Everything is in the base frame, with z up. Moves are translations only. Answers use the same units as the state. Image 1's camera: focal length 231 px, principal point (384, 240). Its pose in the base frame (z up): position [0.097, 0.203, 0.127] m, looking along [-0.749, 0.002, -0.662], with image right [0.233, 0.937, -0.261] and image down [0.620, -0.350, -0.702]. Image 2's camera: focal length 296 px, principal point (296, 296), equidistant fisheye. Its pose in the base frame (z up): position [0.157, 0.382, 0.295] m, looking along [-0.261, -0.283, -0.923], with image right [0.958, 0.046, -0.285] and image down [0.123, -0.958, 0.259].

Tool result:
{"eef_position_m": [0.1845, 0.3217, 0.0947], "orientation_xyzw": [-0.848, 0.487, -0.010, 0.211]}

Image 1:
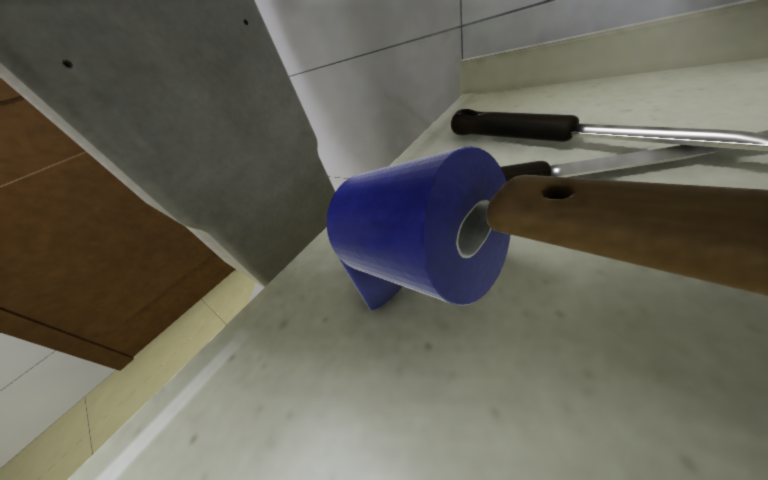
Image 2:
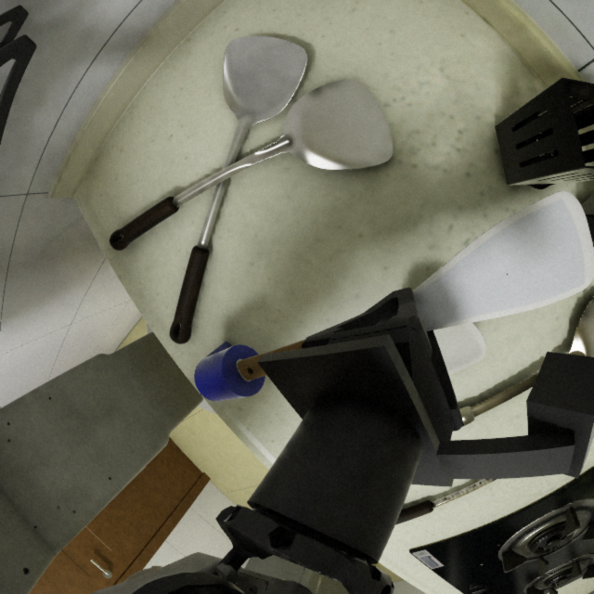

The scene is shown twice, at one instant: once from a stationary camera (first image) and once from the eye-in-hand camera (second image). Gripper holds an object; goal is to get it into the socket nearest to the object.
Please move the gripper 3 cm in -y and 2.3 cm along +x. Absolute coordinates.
[0.2075, 0.2917, 0.0947]

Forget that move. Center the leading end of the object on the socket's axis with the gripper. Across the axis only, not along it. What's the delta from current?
[0.0038, -0.0009, -0.0084]
